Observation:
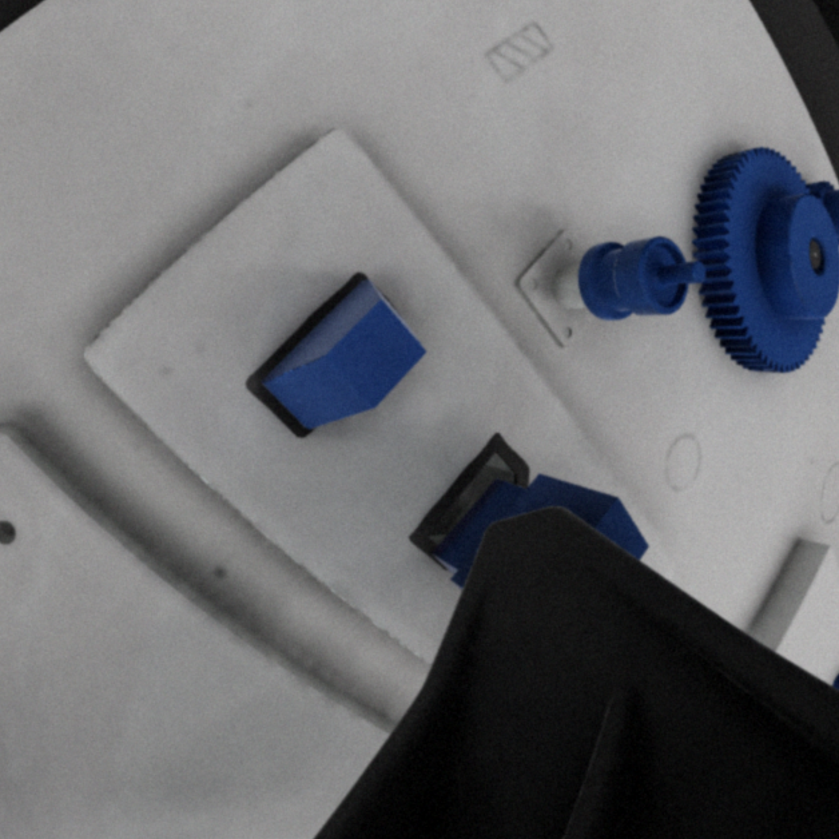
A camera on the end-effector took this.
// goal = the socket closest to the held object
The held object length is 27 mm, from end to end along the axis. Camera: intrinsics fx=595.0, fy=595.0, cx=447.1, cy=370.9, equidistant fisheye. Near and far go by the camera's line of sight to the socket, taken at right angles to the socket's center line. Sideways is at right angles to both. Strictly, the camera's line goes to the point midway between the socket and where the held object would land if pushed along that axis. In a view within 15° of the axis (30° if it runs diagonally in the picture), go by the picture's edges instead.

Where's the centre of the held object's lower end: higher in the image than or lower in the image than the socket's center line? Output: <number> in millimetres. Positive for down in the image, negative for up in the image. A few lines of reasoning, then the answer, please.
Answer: Leading end at [477, 529], socket at [479, 510]
Gap along the axis ≈ 1.7 mm
Pushed straight in, it lands at [471, 526]
Its miss has a component of 18.4 px down in the image
Scale that way ≈ 5.91 px/mm
Offset = 18.4 / 5.91 = 3.1 mm
Answer: 3.1
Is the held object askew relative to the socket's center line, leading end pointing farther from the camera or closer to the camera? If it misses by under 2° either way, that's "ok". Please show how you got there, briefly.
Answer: If it were straight, the held object would be seen about 36° from end-on
It's seen about 39° from end-on
Its back end leans 39 - 36 = 3° farther from the camera, so its leading end points closer to the camera
Answer: Closer
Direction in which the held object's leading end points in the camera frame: [-0.53, -0.07, 0.85]
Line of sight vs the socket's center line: 36°
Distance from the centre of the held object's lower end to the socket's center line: 3.1 mm
